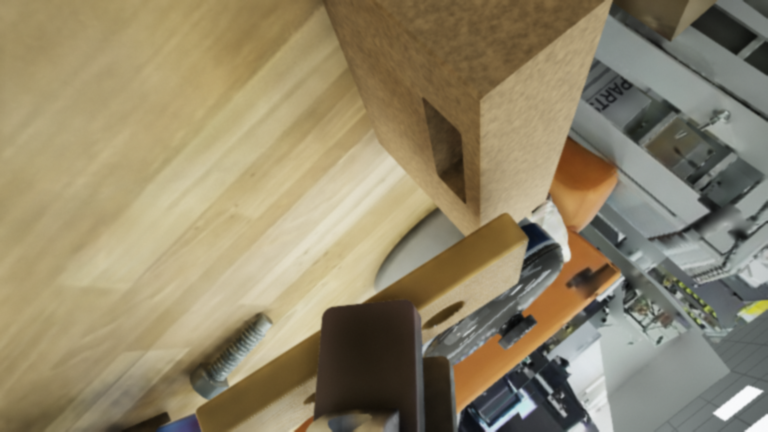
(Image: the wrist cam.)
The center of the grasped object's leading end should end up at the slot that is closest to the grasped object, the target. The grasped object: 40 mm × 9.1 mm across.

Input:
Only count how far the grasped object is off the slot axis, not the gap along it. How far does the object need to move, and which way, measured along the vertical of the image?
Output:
31.3 mm toward the top
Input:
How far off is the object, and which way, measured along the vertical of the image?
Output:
31.3 mm toward the bottom
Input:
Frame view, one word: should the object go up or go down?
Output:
up
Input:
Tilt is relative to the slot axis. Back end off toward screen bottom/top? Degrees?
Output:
Toward screen top, 6.6°
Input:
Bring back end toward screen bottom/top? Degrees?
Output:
Toward screen bottom, 6.6°
